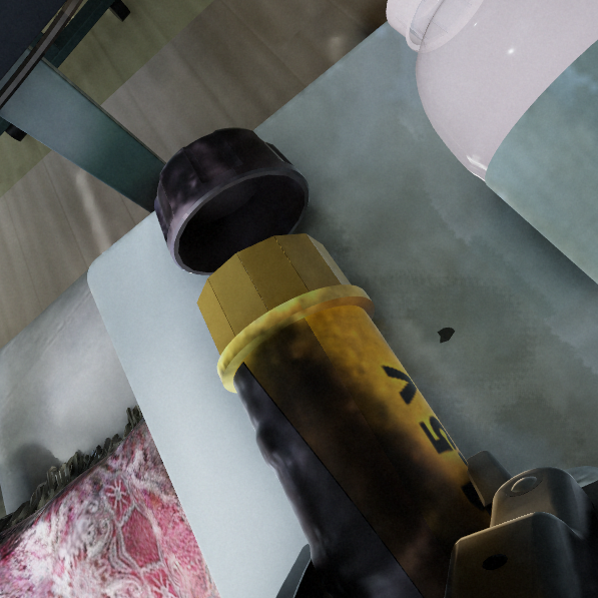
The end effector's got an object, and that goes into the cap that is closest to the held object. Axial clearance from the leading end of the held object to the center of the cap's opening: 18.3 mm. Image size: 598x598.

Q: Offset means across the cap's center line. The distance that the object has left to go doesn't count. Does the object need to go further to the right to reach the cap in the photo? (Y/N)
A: Y

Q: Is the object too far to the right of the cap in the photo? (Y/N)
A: N

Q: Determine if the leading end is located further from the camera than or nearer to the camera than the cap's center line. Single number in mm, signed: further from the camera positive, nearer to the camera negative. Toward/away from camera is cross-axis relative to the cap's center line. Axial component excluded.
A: +5.5

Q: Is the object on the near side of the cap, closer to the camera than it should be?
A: No

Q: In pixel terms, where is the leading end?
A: (262, 282)

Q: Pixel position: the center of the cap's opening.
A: (243, 228)

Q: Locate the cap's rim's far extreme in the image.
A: (259, 256)

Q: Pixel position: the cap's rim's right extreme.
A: (304, 191)

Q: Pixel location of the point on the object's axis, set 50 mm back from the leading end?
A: (344, 426)

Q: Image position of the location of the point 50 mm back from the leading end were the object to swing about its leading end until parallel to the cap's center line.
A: (347, 427)

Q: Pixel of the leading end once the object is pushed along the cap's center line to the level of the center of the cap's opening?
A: (238, 241)
